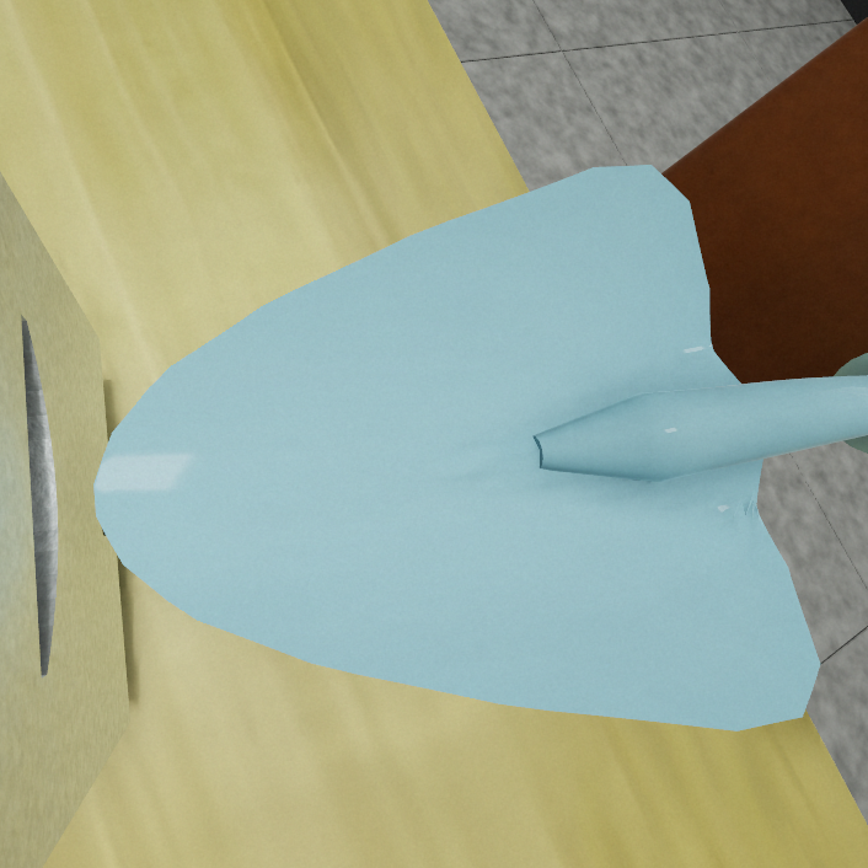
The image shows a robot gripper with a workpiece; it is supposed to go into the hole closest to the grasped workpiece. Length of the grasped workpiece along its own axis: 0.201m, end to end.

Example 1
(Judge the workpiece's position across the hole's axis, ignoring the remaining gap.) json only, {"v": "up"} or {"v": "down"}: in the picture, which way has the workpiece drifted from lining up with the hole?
{"v": "down"}

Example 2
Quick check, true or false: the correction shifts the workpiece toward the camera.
False

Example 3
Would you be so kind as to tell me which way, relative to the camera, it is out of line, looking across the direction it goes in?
Toward the camera

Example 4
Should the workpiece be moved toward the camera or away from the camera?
away from the camera
